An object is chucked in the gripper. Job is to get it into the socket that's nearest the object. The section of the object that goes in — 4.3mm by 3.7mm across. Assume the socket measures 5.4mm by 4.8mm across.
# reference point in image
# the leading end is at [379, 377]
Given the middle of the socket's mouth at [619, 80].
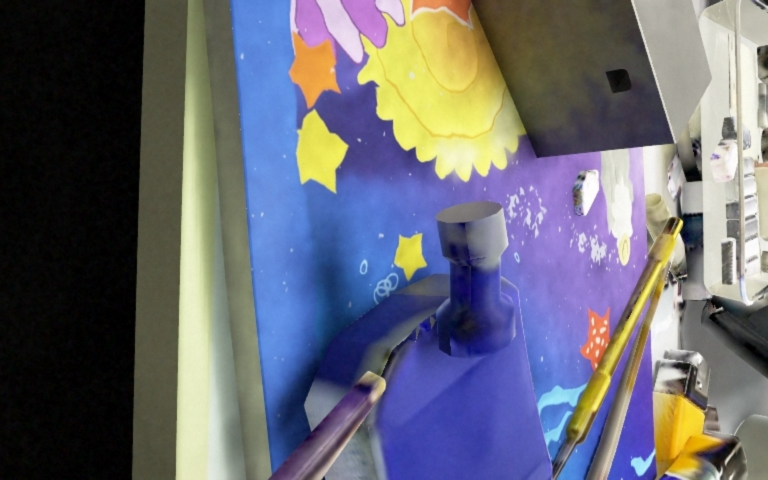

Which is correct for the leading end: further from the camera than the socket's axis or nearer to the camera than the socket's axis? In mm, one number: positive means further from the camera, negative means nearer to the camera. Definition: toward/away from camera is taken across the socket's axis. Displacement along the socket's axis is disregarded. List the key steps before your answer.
Leading end at [379, 377], socket at [619, 80]
Gap along the axis ≈ 87.9 mm
Pushed straight in, it lands at [594, 87]
Its miss has a component of 18.6 px further from the camera
Scale that way ≈ 3.93 px/mm
Offset = 18.6 / 3.93 = 4.7 mm
Final answer: 4.7
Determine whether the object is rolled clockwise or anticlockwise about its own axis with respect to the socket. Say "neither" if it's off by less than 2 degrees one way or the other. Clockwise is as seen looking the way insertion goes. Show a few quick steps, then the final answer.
Across its leading end, its midline runs from [371, 373] to [388, 381]
Matched to the socket, that would run from [372, 375] to [387, 379]
So it's rolled about 16° clockwise
Final answer: clockwise
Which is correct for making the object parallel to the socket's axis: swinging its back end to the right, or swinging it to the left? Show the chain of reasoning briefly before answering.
Leading end at [379, 377]
10 mm back along its center line: [339, 428]
If it were straight, that would be at [341, 429]
The difference has a component of 2.4 px to the left
At about 6.94 px/mm, that's 2.4 / 6.94 = 0.3 mm
Its back end leans asin(0.3 / 10) = 2° that way, so its leading end points to the right
Final answer: right
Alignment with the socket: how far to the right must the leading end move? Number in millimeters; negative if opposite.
3.6
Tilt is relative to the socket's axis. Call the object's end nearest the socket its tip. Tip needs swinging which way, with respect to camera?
Away from the camera.
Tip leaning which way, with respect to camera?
Toward the camera.
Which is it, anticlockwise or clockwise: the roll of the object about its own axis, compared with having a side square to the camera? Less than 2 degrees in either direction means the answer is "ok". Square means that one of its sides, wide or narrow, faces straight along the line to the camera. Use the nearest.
anticlockwise
